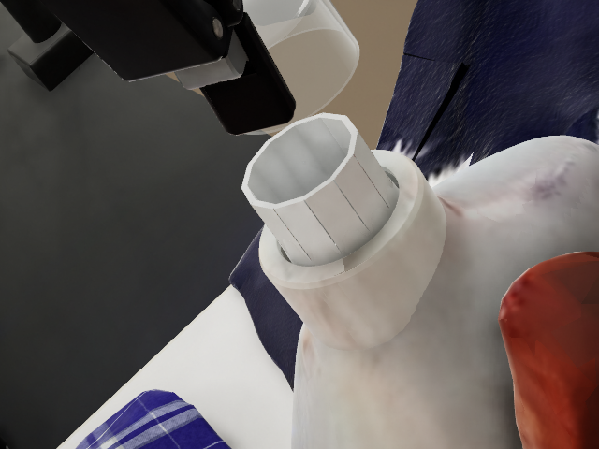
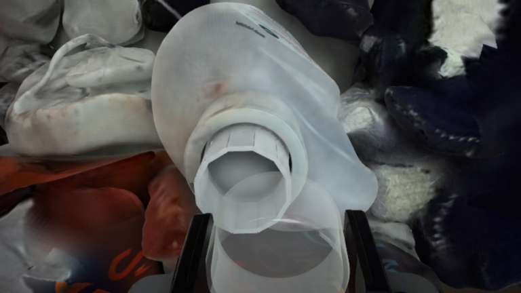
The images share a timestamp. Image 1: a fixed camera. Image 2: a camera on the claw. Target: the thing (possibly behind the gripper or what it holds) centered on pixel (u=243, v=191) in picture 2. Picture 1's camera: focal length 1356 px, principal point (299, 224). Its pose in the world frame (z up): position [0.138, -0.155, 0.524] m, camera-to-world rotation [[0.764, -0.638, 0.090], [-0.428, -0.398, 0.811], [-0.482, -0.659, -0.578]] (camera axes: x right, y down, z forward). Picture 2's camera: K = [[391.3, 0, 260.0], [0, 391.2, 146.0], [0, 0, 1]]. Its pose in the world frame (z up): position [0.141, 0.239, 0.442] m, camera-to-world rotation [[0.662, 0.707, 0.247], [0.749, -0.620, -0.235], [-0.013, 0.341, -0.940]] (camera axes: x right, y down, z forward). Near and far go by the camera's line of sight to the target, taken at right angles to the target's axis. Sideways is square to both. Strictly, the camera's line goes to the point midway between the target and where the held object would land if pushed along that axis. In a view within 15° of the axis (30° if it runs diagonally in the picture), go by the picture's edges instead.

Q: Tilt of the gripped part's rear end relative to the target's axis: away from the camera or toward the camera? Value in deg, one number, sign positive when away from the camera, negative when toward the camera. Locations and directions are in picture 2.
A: +2
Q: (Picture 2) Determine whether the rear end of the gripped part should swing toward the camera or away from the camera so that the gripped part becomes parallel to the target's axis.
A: toward
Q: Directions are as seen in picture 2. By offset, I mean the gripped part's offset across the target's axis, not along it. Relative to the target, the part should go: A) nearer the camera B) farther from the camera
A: A
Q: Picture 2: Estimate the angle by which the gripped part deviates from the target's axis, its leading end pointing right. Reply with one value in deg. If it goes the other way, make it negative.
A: +1
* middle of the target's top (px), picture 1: (298, 159)
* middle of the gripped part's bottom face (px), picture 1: (290, 79)
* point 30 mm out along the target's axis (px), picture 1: (248, 88)
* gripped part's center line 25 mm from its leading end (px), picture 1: (250, 17)
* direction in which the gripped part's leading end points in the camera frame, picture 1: [0.45, 0.65, 0.61]
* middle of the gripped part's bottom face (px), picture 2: (277, 228)
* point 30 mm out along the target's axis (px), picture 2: (238, 232)
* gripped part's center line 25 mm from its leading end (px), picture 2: (277, 276)
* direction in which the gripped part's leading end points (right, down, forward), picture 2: [0.04, -0.38, 0.93]
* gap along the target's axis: 19.4 mm
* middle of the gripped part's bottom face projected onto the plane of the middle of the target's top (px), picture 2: (275, 203)
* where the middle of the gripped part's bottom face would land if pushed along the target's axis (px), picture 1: (320, 125)
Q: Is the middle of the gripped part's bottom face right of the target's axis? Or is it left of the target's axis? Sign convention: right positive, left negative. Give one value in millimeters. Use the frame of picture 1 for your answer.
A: +11.3
